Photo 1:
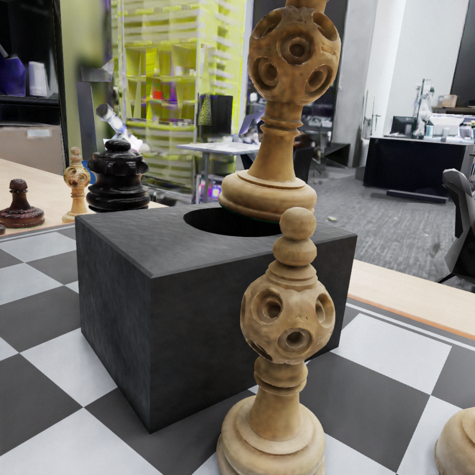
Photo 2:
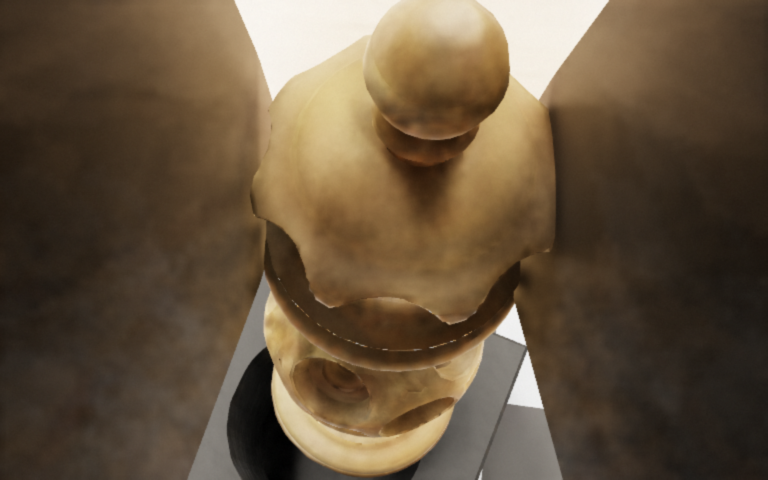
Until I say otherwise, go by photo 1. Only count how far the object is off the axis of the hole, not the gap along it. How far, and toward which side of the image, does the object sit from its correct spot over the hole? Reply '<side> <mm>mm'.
right 10mm

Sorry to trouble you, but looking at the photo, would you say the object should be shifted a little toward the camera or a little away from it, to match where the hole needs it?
toward

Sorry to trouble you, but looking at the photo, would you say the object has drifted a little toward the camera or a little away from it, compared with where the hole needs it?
away

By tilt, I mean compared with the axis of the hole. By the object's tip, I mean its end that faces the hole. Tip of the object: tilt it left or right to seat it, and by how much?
Right by 5°

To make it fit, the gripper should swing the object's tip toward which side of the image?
Right

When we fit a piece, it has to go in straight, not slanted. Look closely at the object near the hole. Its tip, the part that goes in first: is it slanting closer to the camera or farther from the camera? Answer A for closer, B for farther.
B

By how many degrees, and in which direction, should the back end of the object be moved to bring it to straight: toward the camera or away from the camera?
2°, away from the camera

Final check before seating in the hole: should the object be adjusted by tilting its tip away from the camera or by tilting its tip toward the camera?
It should be adjusted by tilting its tip 2° toward the camera.
